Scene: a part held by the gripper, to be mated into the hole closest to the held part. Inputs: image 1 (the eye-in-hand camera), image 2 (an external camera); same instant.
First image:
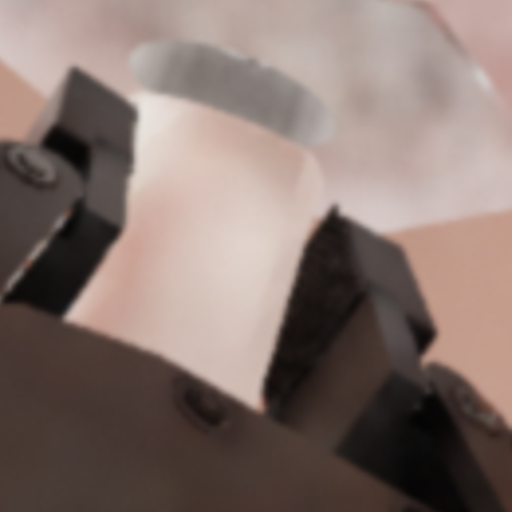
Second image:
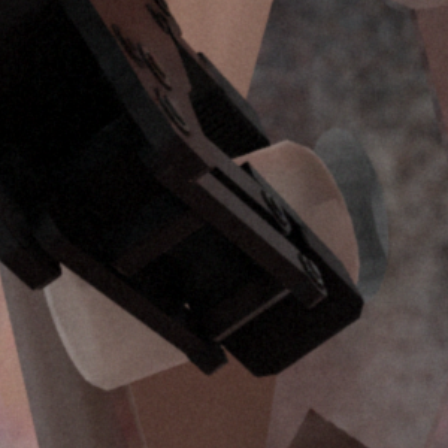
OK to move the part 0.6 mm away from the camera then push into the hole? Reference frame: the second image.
Not yet. Tilt the part's rear end 10° up in the image and 5° towards the camera, pivoting on its leading end. Then make that move, and guide it straight in.

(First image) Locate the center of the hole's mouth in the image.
(230, 96)

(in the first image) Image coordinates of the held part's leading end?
(223, 129)

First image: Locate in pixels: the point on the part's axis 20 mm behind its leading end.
(163, 309)

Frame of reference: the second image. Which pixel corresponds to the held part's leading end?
(322, 219)

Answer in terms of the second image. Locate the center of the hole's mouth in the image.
(346, 216)

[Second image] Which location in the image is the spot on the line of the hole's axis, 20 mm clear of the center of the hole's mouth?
(216, 237)

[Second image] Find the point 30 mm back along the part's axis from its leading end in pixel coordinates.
(126, 289)

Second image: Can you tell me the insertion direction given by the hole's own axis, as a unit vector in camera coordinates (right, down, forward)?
[0.92, -0.15, 0.36]

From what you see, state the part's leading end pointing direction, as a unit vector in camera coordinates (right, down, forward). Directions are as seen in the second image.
[0.91, -0.32, 0.27]

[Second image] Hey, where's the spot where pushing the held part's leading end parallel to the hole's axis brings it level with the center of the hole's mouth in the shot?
(348, 215)

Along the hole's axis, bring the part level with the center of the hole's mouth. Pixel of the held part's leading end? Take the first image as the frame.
(234, 97)

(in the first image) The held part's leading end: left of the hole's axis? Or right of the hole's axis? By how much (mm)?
Right, 0.5 mm
